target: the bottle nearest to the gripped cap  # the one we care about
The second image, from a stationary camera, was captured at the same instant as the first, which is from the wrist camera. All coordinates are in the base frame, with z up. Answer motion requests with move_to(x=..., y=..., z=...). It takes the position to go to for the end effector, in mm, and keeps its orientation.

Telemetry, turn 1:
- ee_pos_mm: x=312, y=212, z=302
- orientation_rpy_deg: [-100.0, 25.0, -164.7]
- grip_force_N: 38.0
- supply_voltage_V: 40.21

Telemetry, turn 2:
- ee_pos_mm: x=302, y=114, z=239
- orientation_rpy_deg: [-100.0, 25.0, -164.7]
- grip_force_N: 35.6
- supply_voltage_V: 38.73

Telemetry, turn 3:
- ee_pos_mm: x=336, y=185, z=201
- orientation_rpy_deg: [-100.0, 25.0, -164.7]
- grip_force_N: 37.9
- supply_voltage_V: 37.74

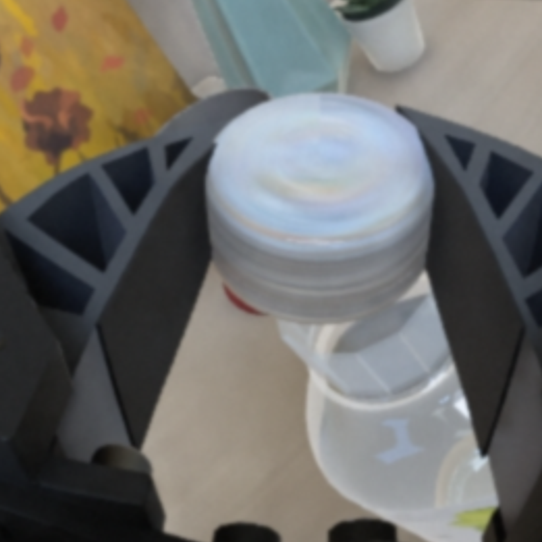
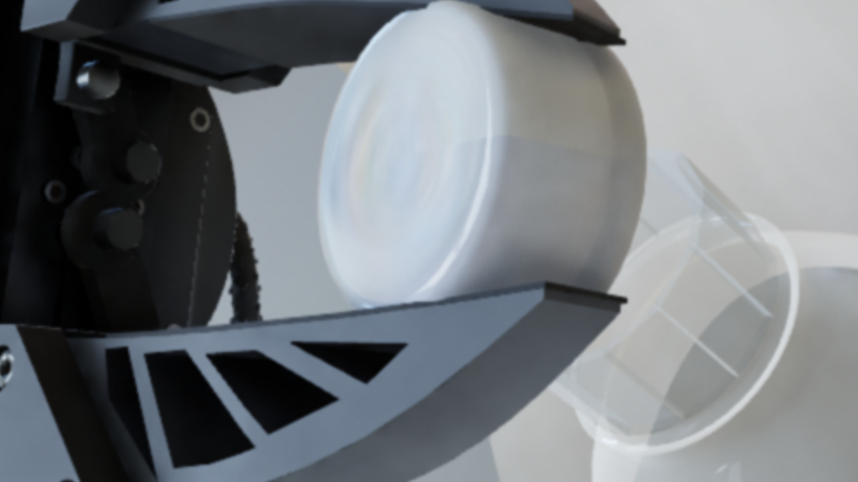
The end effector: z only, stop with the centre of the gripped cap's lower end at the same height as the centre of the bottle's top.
move_to(x=336, y=185, z=187)
